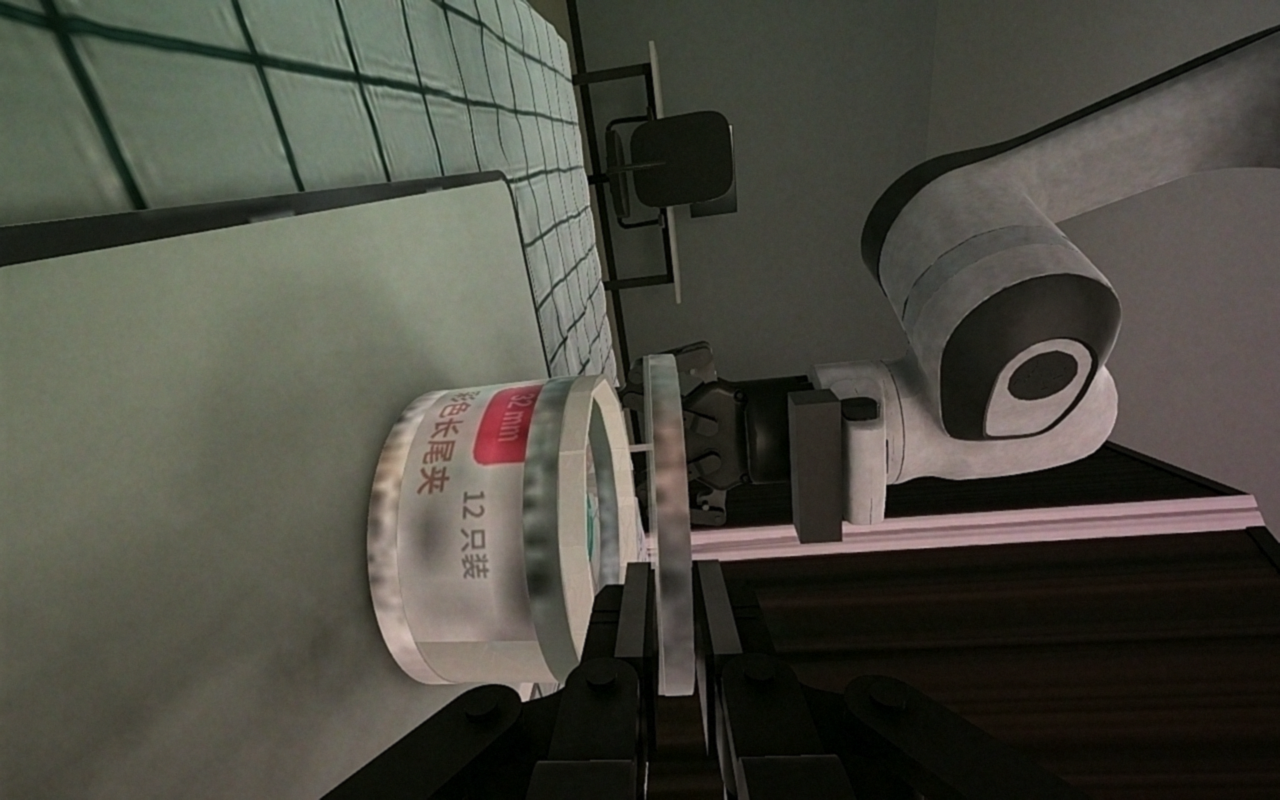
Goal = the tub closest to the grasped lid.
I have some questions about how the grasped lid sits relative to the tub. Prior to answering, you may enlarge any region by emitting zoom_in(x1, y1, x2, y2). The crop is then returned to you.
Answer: zoom_in(230, 140, 890, 800)
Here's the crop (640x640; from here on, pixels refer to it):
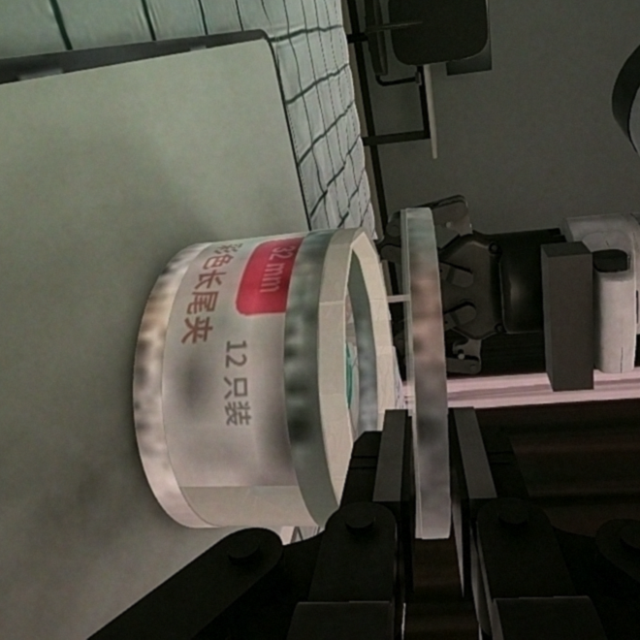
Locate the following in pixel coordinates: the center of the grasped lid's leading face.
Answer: (408, 363)
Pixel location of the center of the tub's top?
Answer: (375, 370)
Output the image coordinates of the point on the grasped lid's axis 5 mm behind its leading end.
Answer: (423, 363)
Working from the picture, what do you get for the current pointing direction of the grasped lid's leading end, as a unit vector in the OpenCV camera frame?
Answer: [-1.00, 0.05, 0.02]
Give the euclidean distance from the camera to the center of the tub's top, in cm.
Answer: 19.3 cm
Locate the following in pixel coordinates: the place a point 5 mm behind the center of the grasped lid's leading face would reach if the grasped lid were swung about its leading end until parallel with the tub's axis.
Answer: (423, 362)
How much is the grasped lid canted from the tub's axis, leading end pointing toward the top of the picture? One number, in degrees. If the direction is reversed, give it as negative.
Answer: 1
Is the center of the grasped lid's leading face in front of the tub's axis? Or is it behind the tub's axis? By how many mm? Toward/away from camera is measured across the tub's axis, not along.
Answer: In front, 9.3 mm
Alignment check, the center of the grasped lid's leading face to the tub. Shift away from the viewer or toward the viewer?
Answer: Away
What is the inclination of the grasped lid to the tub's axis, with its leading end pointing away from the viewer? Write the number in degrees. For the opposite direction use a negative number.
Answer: -6
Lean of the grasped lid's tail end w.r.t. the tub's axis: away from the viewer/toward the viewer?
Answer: Away
